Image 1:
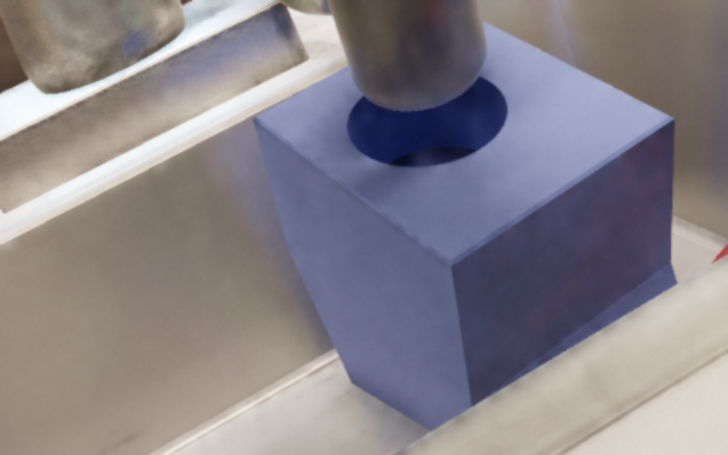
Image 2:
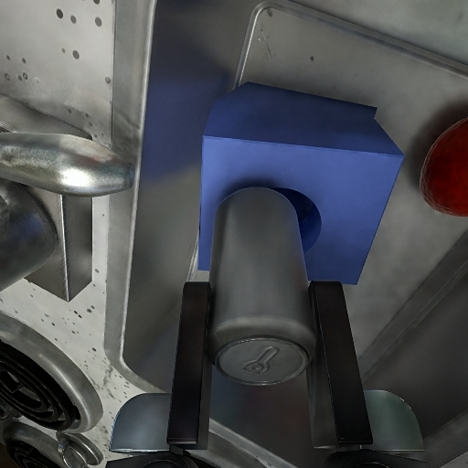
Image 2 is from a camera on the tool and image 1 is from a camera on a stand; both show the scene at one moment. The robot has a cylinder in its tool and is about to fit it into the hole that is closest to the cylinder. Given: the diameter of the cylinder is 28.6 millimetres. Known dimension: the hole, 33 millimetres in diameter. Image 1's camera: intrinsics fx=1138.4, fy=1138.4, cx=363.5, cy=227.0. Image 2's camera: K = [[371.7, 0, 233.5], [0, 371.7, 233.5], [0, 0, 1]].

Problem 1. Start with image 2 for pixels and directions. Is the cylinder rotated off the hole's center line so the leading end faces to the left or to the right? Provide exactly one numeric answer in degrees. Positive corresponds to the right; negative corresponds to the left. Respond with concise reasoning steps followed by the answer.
Leading end at (255, 218)
50 mm back along its center line: (260, 347)
If it were straight, that would be at (255, 331)
The difference has a component of 3.2 px to the right
At about 4.1 px/mm, that's 3.2 / 4.1 = 0.8 mm
Its rear end leans asin(0.8 / 50) = 1° that way, so its leading end points to the left
Answer: -1

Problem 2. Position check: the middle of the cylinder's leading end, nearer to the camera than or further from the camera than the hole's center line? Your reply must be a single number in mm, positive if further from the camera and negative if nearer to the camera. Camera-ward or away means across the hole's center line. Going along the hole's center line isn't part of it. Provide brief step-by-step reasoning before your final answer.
Image 2: leading end at (255, 218), hole at (276, 227)
Image 1: leading end at (420, 66), hole at (426, 115)
Let g be the gap along the axis, d the offset away from image 2's camera, and s the offset to the right in image 2
s ≈ -7.3 mm
In image 2 it looks -3.8 mm out along the axis: 0.56 g + 0.83 d + 0.04 s = -3.8
In image 1 it looks 10.2 mm out along the axis: 0.81 g - 0.41 d - 0.42 s = 10.2
Solving: g = 5.0 mm, d = -7.6 mm
Answer: -7.6

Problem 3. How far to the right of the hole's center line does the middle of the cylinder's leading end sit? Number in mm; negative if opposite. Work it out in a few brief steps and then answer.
Leading end at (255, 218), hole at (276, 227)
Gap along the axis ≈ 5.0 mm
Pushed straight in, it lands at (255, 210)
Its miss has a component of 20.0 px to the left
Scale that way ≈ 2.75 px/mm
Offset = 20.0 / 2.75 = 7.3 mm
Answer: -7.3

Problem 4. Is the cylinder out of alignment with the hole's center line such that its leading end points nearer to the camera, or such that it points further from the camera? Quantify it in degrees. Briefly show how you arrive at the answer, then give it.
Leading end at (255, 218)
50 mm back along its center line: (260, 347)
If it were straight, that would be at (255, 331)
The difference has a component of 17.9 px further from the camera
At about 2.69 px/mm, that's 17.9 / 2.69 = 6.7 mm
Its rear end leans asin(6.7 / 50) = 8° that way, so its leading end points nearer to the camera
Answer: 8 degrees nearer

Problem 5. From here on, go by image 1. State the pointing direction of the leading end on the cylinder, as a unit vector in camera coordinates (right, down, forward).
[0.23, 0.65, 0.72]

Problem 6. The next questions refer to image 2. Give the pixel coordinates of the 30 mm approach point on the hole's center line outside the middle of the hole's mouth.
(280, 282)

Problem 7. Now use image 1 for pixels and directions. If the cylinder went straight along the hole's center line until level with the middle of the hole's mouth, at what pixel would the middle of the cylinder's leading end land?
(423, 86)

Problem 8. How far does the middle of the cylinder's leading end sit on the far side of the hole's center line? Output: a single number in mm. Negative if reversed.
10.5
